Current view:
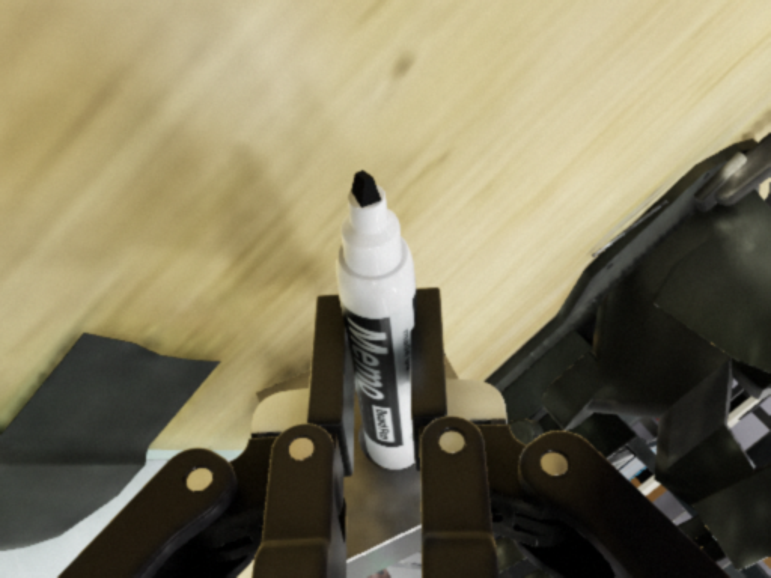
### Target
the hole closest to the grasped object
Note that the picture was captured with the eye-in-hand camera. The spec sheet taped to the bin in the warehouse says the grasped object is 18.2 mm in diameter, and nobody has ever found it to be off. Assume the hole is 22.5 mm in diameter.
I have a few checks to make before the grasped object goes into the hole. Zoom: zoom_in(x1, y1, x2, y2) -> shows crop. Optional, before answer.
zoom_in(220, 290, 470, 540)
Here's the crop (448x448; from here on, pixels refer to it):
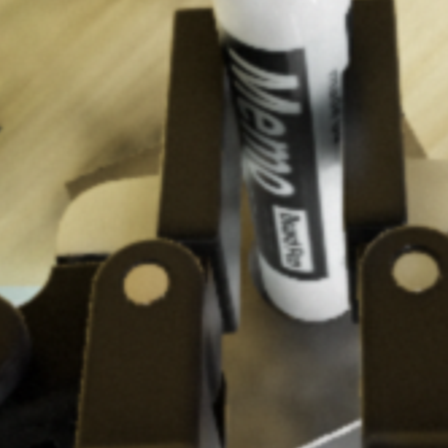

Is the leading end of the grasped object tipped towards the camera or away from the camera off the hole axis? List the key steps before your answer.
Leading end at (315, 271)
50 mm back along its center line: (297, 125)
If it were straight, that would be at (302, 151)
The difference has a component of 27.6 px away from the camera
At about 6.59 px/mm, that's 27.6 / 6.59 = 4.2 mm
Its rear end leans asin(4.2 / 50) = 5° that way, so its leading end points towards the camera
So: towards

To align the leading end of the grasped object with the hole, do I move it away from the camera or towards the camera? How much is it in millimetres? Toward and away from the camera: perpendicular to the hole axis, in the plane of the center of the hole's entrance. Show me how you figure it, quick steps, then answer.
Leading end at (315, 271), hole at (313, 258)
Gap along the axis ≈ 2.2 mm
Pushed straight in, it lands at (315, 275)
Its miss has a component of 17.8 px towards the camera
Scale that way ≈ 5.54 px/mm
Offset = 17.8 / 5.54 = 3.2 mm
So: 3.2 mm away

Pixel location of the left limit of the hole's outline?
(249, 264)

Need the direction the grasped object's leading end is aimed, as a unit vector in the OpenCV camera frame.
[0.06, 0.59, 0.80]
